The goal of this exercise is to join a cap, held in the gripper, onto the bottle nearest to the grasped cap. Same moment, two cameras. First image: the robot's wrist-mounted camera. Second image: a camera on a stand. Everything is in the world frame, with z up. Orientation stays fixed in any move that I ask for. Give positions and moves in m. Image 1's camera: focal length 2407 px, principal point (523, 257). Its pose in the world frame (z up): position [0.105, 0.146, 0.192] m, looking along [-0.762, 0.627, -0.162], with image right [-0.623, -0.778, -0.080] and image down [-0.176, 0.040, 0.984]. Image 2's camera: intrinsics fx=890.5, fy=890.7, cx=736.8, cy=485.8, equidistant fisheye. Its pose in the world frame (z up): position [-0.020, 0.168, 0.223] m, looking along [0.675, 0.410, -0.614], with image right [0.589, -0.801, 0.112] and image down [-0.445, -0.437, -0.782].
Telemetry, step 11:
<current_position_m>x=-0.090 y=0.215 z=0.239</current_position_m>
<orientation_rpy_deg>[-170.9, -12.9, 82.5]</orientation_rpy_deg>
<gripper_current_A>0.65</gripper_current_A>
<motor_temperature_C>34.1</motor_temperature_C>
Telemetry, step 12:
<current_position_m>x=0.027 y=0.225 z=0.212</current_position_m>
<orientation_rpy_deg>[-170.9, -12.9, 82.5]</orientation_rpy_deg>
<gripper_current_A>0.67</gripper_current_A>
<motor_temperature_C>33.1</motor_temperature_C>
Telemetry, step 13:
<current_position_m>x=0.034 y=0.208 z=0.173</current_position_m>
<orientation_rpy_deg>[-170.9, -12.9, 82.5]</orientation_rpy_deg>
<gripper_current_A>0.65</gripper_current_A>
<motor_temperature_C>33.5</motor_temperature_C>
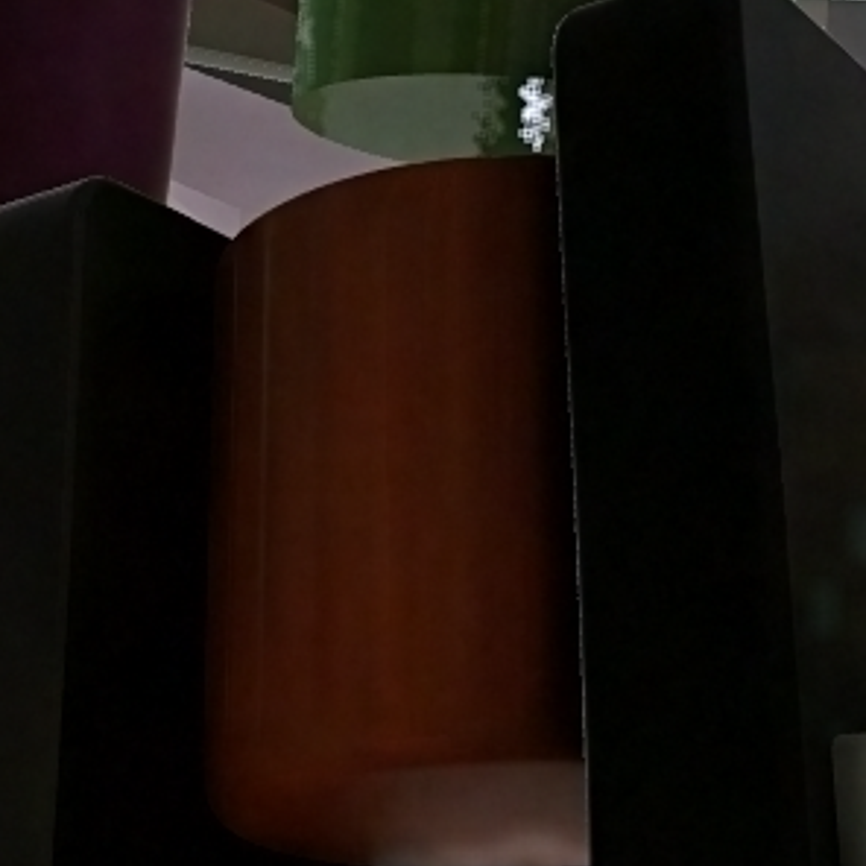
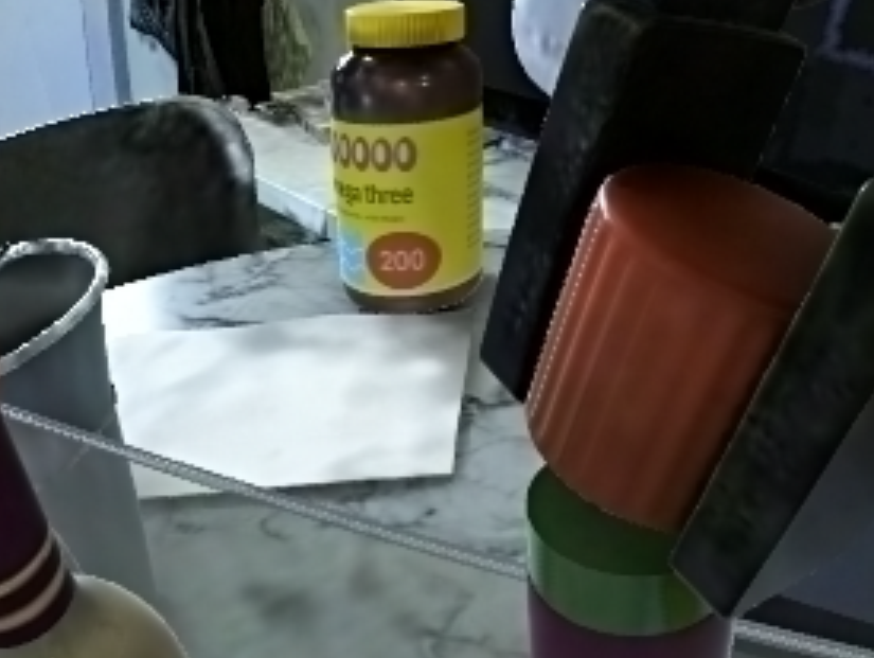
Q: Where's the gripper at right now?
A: x=0.034 y=0.208 z=0.173
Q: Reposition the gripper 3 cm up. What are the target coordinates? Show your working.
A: Now at x=0.034 y=0.208 z=0.173
Move by x=0.000 y=0.000 z=0.030
x: 0.034 + 0.000 = 0.034
y: 0.208 + 0.000 = 0.208
z: 0.173 + 0.030 = 0.203
So: x=0.034 y=0.208 z=0.203
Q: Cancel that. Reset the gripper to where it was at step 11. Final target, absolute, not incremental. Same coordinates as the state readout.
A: x=-0.090 y=0.215 z=0.239
